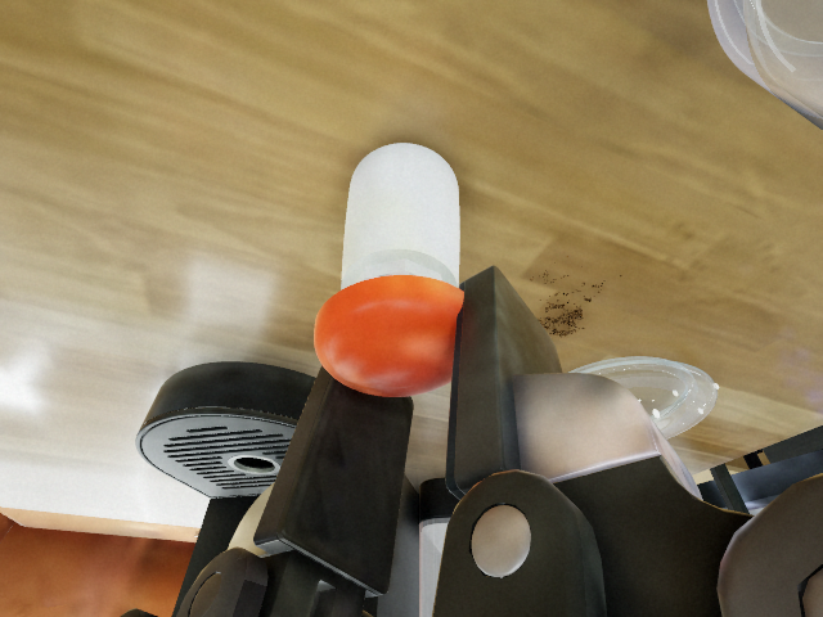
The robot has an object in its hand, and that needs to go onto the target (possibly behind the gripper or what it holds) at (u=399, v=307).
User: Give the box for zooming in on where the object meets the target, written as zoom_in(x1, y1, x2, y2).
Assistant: zoom_in(210, 70, 640, 500)
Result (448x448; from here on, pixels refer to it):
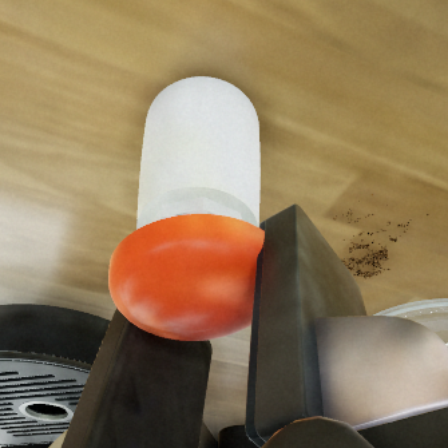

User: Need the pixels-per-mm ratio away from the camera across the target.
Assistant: 2.9

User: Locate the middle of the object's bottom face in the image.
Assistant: (196, 269)

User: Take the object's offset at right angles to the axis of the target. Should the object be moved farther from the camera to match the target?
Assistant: Yes

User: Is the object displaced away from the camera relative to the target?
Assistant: No

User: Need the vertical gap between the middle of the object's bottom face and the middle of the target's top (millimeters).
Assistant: 18.3 mm

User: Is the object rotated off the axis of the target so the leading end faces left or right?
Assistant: Left

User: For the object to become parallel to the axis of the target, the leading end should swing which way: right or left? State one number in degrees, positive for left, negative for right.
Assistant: -5

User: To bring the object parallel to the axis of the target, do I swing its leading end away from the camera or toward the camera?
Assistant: Away

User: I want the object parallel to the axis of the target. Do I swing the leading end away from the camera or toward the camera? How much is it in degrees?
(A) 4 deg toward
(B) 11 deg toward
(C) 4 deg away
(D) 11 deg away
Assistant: C

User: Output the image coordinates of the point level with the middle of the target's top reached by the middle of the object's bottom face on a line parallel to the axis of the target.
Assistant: (199, 199)

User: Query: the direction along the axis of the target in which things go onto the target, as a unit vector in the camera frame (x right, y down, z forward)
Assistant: [0.01, -0.74, 0.67]

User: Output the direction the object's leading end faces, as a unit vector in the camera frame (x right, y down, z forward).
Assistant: [-0.07, -0.79, 0.61]

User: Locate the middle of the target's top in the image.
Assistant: (197, 247)
